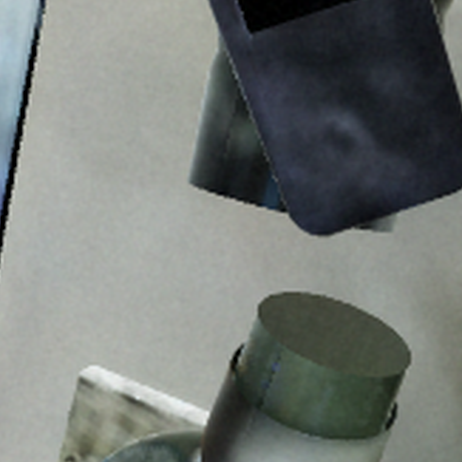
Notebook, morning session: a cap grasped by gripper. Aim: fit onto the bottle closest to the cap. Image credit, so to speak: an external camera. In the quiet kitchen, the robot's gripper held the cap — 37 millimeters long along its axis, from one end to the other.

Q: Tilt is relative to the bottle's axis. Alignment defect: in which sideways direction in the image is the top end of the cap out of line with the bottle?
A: Left
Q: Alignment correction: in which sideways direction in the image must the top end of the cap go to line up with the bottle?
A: Right
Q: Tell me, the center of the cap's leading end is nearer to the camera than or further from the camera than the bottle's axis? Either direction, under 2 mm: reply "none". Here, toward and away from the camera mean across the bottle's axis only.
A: nearer
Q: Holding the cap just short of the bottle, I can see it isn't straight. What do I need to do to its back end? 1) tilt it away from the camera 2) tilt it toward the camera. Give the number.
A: 2
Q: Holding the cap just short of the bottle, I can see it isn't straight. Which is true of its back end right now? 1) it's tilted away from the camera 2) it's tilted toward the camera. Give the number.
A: 1
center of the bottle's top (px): [337, 329]
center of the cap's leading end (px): [295, 205]
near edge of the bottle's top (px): [330, 369]
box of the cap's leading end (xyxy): [187, 180, 393, 232]
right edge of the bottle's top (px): [412, 354]
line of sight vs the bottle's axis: 66°
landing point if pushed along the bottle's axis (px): [259, 313]
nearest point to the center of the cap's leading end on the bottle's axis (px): [374, 229]
